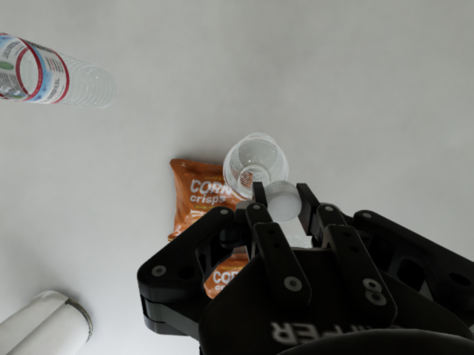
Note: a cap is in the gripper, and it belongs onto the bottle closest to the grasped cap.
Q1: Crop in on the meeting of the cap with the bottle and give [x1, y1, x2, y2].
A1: [200, 110, 360, 270]
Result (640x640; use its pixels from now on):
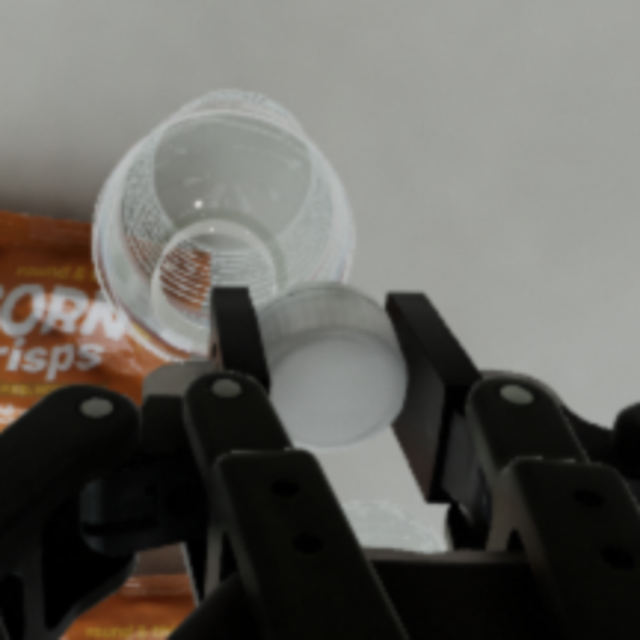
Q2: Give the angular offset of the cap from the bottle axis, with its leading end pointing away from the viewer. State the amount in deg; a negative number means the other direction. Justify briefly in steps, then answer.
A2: If it were straight, the cap would be seen about 19° from end-on
It's seen about 36° from end-on
Its rear end leans 36 - 19 = 17° away from the viewer, so its leading end points toward the viewer
So: -17
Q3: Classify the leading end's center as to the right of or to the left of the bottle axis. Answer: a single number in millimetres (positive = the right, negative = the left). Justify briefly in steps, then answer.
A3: Leading end at (316, 345), bottle at (215, 278)
Gap along the axis ≈ 21.6 mm
Pushed straight on, it lands at (309, 313)
Its miss has a component of 91.6 px to the right
Scale that way ≈ 4.82 px/mm
Offset = 91.6 / 4.82 = 19.0 mm
So: 19.0
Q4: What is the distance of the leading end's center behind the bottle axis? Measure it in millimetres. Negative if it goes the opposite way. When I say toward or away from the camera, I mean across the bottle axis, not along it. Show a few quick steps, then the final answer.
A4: Leading end at (316, 345), bottle at (215, 278)
Gap along the axis ≈ 21.6 mm
Pushed straight on, it lands at (309, 313)
Its miss has a component of 39.7 px away from the viewer
Scale that way ≈ 4.62 px/mm
Offset = 39.7 / 4.62 = 8.6 mm
So: 8.6
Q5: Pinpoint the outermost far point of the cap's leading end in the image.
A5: (316, 406)
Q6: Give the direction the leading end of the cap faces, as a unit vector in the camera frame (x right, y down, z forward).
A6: [0.02, -0.50, 0.87]
